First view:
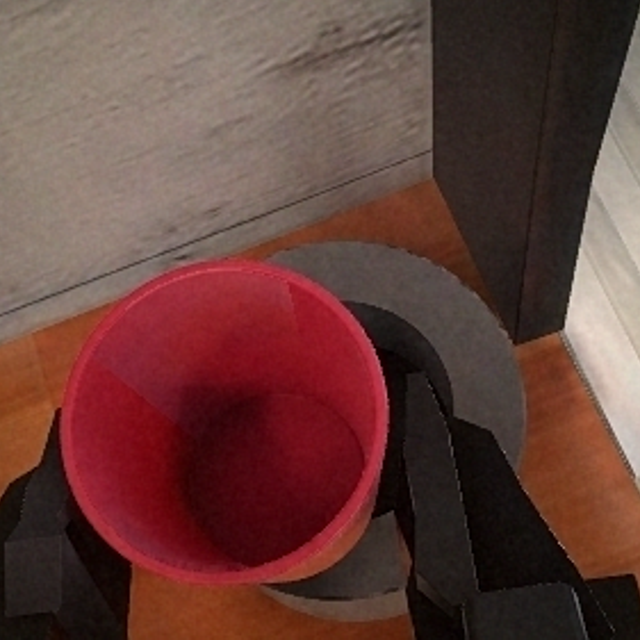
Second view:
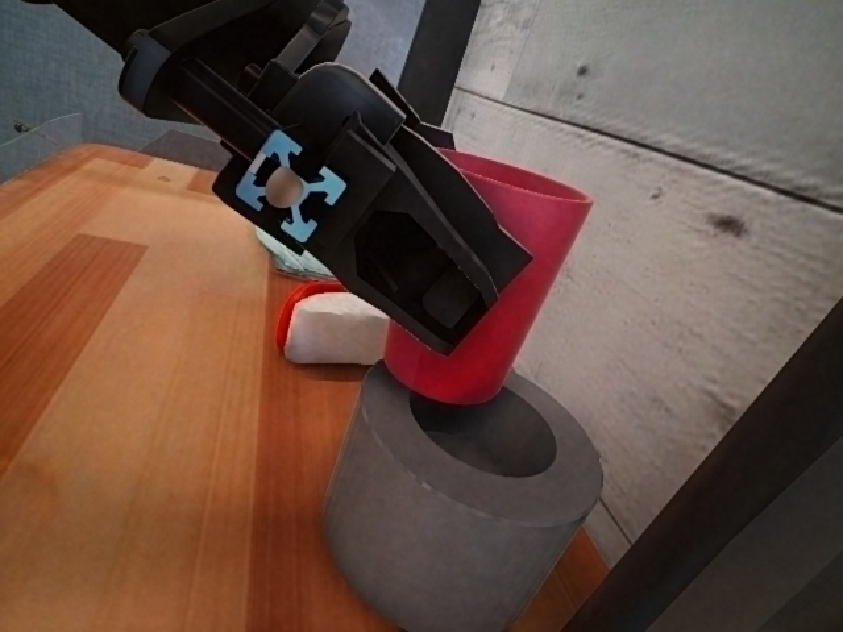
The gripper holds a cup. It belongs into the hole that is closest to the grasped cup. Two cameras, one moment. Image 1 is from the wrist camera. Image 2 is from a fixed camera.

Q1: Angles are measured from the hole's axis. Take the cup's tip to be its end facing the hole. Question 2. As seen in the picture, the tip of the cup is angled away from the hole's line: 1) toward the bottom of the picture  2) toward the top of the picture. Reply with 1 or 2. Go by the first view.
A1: 2
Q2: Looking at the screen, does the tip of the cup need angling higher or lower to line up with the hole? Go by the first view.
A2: Lower
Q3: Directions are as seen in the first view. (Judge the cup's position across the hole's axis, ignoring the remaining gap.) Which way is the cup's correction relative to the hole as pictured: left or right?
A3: Right
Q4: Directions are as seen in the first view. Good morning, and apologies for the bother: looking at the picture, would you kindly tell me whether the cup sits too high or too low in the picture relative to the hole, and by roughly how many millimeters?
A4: Too low, by 13.8 mm
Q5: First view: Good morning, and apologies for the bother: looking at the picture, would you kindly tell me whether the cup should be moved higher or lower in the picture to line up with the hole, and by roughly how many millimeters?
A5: Higher, by 13.8 mm
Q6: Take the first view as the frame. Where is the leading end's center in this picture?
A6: (279, 480)
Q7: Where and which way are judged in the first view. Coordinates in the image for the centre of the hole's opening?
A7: (337, 408)
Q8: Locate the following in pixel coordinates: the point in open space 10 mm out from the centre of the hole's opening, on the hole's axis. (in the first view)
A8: (332, 393)
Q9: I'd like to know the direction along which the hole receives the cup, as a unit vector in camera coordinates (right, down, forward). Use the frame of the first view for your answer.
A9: [0.10, 0.35, 0.93]
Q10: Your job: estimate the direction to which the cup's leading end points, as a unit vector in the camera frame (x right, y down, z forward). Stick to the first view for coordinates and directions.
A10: [0.10, 0.30, 0.95]
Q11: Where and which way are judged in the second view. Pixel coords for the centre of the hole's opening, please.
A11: (483, 417)
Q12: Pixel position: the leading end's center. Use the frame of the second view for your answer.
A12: (441, 368)
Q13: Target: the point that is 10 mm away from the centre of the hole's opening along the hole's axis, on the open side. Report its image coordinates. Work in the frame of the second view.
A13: (497, 387)
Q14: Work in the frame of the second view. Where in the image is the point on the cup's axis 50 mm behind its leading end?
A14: (500, 192)
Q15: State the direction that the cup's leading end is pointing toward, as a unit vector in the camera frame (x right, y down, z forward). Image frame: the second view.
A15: [-0.26, 0.87, 0.42]
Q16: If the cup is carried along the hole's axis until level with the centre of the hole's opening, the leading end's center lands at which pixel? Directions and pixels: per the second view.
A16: (436, 381)
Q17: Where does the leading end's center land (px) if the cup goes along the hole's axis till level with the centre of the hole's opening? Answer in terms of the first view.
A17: (282, 486)
